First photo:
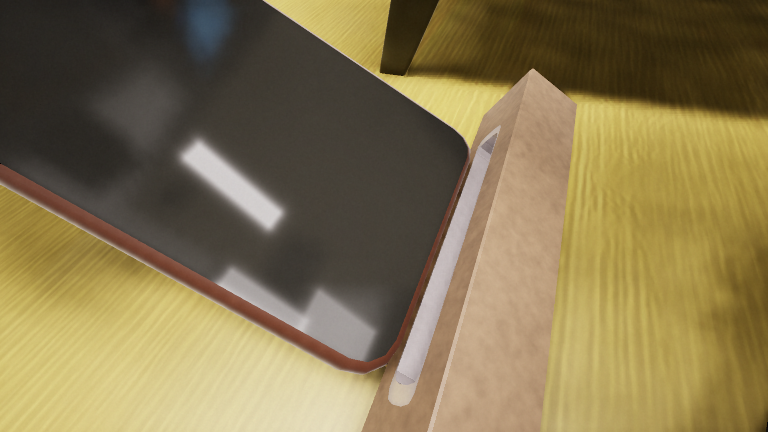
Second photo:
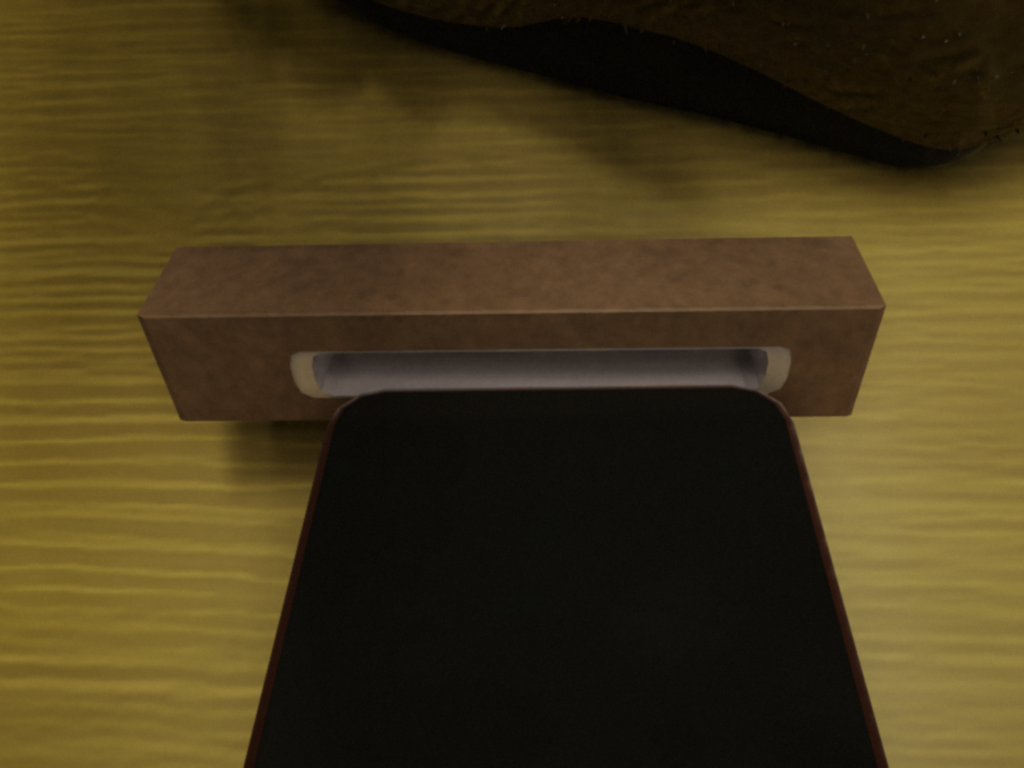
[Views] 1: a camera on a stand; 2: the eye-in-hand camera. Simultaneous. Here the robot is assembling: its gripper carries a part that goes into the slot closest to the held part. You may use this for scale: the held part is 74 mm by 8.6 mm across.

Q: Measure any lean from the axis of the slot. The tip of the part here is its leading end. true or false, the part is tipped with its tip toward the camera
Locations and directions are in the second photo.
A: true

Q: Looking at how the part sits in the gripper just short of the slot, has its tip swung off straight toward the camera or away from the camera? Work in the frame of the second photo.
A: Its tip has swung 3° toward the camera.

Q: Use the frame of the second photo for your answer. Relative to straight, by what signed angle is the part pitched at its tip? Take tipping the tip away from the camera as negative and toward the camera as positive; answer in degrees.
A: +3°

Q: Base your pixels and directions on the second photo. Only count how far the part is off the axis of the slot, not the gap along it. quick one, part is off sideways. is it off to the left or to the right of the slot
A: to the right

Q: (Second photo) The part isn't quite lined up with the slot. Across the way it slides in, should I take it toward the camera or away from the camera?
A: toward
